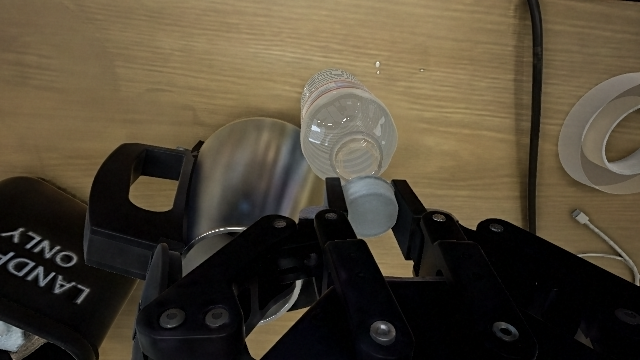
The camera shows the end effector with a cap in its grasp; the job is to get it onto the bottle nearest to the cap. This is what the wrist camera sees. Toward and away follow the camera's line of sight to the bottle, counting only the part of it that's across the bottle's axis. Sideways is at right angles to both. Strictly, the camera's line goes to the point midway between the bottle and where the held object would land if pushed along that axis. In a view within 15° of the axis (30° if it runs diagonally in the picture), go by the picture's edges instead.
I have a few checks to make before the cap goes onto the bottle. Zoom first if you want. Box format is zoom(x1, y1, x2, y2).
zoom(300, 100, 450, 250)
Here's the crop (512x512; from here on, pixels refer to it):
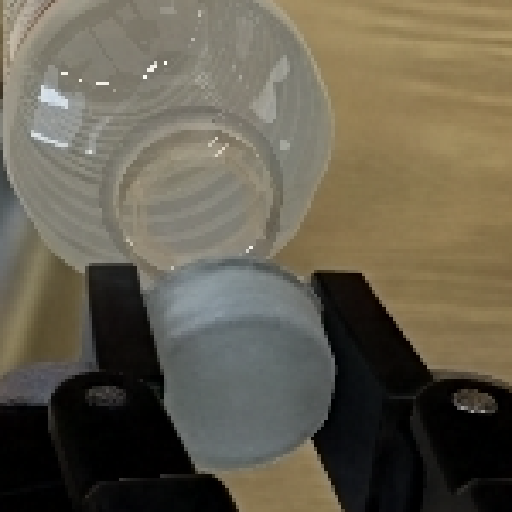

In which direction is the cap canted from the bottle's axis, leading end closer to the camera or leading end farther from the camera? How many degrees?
Closer, 8°

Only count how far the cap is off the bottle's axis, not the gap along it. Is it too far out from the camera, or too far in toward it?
Too far out from the camera, 7 mm.

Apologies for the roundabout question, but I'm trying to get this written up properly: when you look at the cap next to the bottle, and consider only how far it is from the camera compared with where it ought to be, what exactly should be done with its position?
Move it closer to the camera

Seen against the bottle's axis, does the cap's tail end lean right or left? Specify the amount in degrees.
Left, 4°

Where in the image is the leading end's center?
(222, 343)

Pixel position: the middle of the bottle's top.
(201, 219)

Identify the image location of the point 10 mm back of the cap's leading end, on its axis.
(234, 388)

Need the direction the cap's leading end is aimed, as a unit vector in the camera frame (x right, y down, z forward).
[-0.04, -0.53, 0.85]

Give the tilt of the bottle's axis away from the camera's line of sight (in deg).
22°

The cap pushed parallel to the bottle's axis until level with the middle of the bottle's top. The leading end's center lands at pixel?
(193, 263)

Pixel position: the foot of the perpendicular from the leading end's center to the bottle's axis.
(232, 294)
